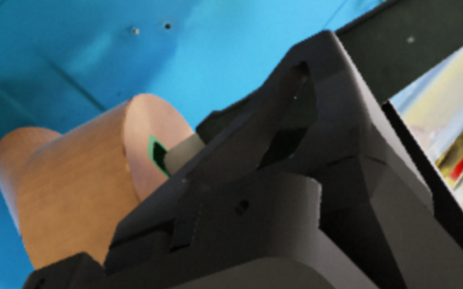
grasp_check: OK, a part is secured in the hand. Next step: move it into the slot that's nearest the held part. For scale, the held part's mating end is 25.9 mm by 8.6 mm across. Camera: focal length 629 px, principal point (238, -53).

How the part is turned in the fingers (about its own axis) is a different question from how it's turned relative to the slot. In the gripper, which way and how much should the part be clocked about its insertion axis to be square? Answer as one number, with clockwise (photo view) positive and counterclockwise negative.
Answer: -16.3°
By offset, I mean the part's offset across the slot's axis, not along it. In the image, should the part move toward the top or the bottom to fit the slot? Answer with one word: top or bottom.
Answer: top
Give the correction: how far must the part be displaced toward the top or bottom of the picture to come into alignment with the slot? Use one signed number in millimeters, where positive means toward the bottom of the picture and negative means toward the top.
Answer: -3 mm
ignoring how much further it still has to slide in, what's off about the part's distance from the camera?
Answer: it's too close
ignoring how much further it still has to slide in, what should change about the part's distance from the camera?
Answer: make it farther
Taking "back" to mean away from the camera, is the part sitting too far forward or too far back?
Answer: too far forward
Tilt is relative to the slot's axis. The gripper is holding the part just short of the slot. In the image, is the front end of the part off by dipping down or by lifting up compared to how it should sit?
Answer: down
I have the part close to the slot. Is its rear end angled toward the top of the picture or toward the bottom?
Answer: Top
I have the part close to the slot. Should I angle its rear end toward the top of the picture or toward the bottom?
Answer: Bottom
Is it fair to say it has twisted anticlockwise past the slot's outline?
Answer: No
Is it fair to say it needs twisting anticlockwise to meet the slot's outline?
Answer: Yes
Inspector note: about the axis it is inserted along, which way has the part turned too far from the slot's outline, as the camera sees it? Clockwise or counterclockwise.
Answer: clockwise
